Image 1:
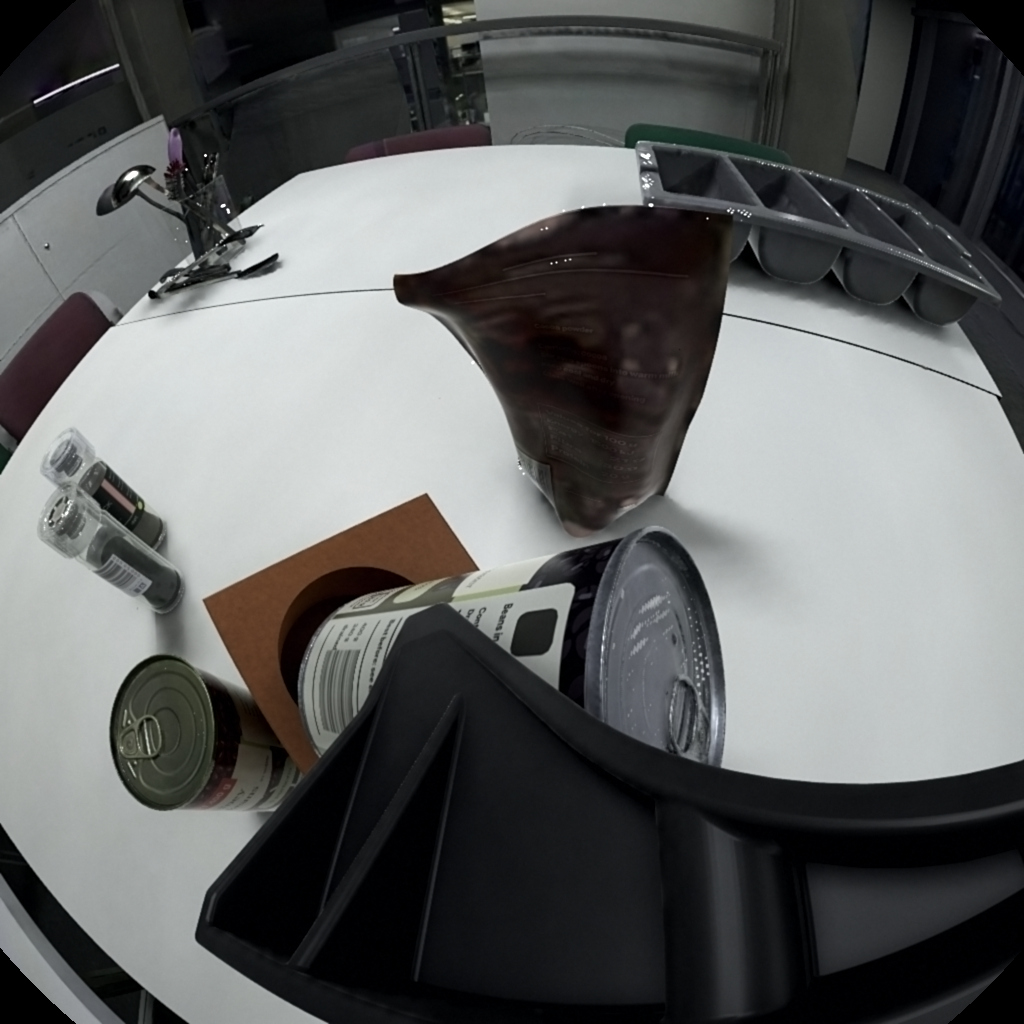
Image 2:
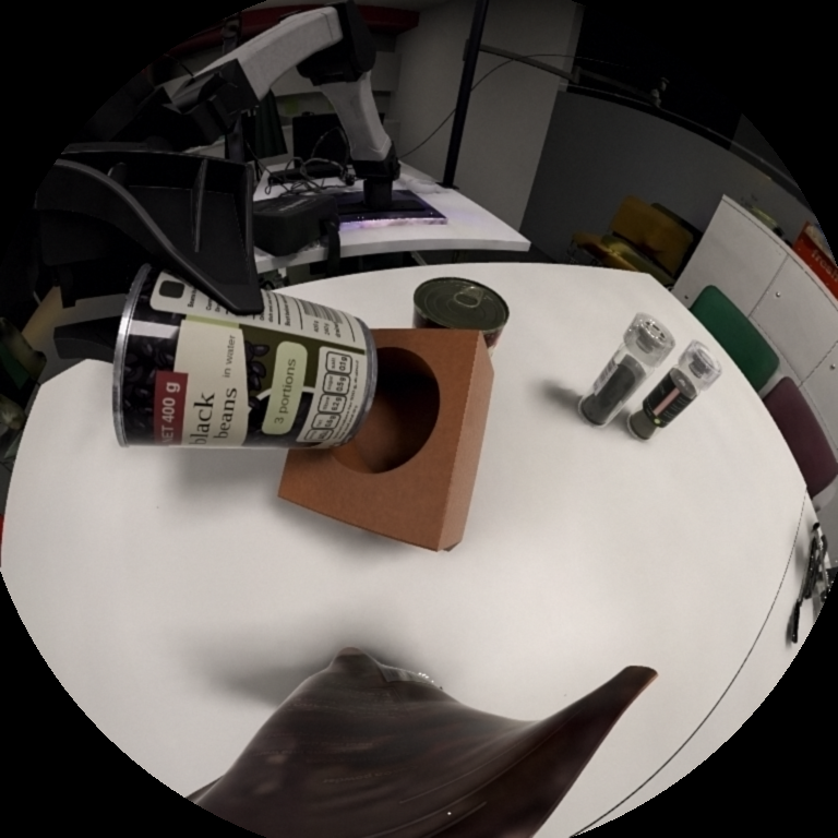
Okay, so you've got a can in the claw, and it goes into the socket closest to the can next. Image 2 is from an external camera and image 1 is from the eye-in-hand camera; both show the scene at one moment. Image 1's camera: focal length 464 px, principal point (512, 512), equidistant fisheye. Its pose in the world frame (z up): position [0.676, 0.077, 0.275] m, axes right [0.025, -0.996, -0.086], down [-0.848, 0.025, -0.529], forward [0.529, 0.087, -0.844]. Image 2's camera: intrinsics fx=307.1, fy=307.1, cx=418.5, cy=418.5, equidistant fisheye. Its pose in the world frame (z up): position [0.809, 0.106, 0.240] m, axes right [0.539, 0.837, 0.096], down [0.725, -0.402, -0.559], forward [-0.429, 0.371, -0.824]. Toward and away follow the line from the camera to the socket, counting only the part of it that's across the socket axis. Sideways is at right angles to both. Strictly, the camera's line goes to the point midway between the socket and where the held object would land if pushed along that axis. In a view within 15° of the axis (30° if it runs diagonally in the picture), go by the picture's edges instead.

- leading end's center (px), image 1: (387, 692)
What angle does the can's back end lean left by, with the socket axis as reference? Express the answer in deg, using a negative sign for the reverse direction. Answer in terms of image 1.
-25
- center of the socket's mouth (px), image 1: (369, 651)
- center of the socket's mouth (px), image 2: (375, 406)
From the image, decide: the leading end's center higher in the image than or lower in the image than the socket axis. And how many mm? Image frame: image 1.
lower, 18 mm
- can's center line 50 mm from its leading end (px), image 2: (247, 368)
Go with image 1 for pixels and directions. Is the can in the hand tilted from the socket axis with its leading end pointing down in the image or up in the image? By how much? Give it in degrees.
up, 6 degrees
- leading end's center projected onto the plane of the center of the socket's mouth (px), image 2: (352, 391)
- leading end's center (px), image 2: (336, 380)
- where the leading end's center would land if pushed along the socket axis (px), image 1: (379, 697)
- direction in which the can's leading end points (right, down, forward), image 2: [0.68, 0.05, 0.73]
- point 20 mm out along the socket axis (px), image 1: (377, 640)
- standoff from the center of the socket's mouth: 17 mm
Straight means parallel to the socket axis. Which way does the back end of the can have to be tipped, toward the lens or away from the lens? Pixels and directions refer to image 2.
Toward the lens
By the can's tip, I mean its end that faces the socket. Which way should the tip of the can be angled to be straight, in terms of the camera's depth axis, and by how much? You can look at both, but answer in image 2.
Away from the camera, 14°
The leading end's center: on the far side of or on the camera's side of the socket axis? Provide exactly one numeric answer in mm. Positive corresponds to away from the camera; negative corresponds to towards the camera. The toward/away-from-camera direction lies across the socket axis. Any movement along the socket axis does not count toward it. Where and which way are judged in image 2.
19
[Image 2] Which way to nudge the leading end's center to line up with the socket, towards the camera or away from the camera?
towards
